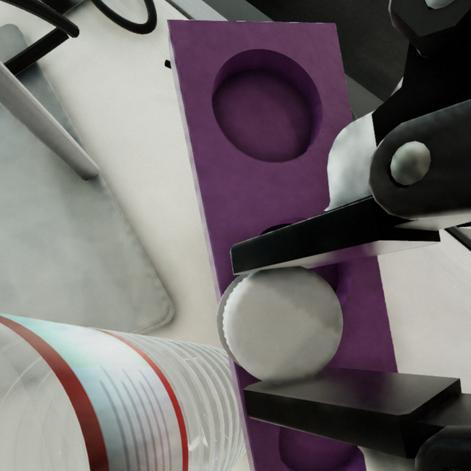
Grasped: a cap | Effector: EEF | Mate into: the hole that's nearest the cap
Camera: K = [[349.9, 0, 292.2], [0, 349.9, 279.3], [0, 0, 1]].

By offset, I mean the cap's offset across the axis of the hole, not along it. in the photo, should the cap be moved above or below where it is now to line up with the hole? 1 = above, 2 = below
1

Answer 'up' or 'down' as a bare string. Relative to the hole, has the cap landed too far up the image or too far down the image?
down

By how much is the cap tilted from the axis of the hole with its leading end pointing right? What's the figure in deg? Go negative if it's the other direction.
1

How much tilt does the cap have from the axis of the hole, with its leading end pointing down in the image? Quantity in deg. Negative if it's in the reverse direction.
1

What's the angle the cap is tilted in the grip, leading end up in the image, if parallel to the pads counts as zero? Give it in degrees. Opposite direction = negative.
2

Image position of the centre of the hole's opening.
(301, 273)

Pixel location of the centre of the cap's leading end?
(271, 319)

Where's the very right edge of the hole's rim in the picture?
(351, 273)

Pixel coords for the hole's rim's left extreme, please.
(245, 272)

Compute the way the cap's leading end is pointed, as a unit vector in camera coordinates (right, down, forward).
[-0.27, 0.04, 0.96]

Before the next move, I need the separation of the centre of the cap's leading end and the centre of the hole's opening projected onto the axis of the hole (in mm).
11.8 mm

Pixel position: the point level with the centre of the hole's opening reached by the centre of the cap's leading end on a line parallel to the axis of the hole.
(262, 315)

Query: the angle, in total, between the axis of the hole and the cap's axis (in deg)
1°
